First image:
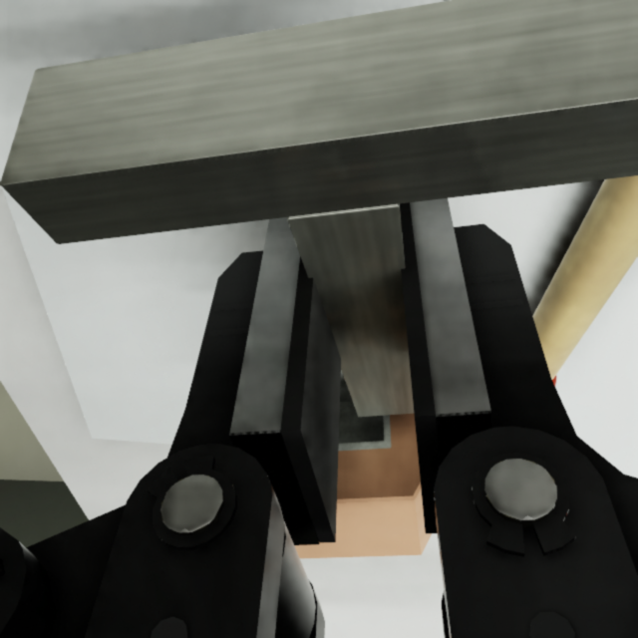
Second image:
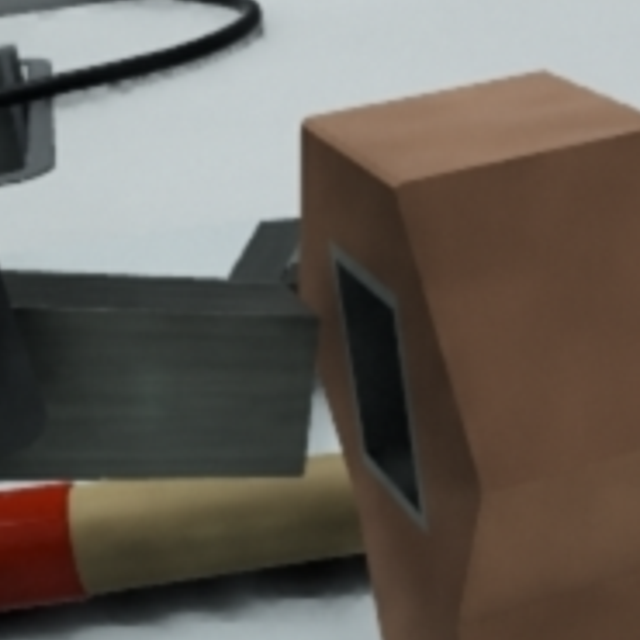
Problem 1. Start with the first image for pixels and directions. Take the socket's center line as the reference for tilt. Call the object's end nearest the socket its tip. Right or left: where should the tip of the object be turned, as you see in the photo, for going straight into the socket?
left
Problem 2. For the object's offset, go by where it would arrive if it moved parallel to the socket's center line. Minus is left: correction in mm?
-9 mm
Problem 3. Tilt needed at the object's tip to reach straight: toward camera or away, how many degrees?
Toward, 15°
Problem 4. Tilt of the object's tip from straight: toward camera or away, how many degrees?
Away, 15°
